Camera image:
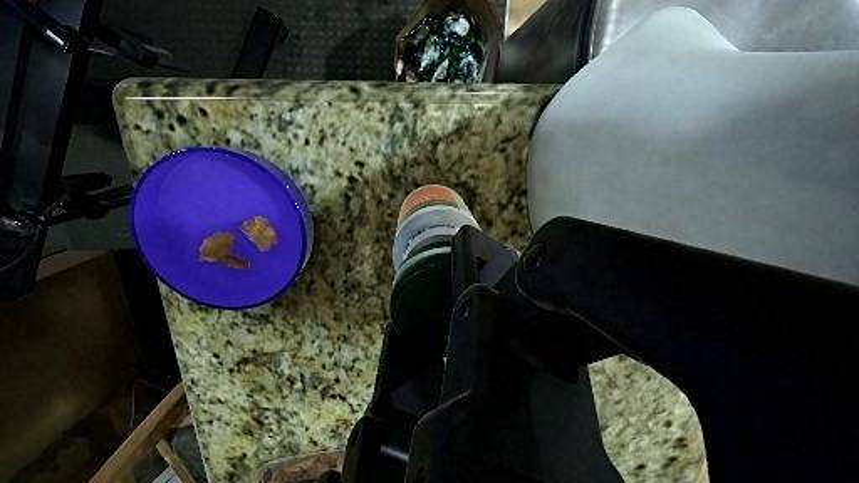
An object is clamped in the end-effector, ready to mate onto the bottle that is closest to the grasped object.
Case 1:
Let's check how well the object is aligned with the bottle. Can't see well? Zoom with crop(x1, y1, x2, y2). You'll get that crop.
crop(330, 130, 600, 400)
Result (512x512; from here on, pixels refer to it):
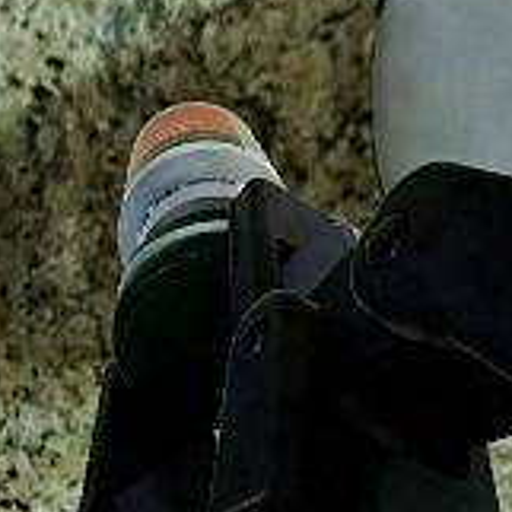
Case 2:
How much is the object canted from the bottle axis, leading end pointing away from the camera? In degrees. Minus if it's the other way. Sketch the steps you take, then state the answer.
If it were straight, the object would be seen about 27° from end-on
It's seen about 37° from end-on
Its tail end leans 37 - 27 = 10° farther from the camera, so its leading end points closer to the camera
=> -10
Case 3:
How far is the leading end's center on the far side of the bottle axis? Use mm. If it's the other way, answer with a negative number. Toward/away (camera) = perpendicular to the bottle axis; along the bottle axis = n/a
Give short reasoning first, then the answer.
Leading end at [225, 300], bottle at [213, 268]
Gap along the axis ≈ 39.0 mm
Pushed straight on, it lands at [211, 228]
Its miss has a component of 39.6 px closer to the camera
Scale that way ≈ 3.78 px/mm
Offset = 39.6 / 3.78 = 10.5 mm
=> -10.5
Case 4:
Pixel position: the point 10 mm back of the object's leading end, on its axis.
[226, 335]
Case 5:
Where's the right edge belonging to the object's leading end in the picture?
[333, 287]
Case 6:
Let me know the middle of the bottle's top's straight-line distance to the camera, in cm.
16.4 cm
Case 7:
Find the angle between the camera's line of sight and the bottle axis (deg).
24 degrees
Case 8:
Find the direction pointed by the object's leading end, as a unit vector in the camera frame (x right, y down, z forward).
[0.04, -0.48, 0.87]
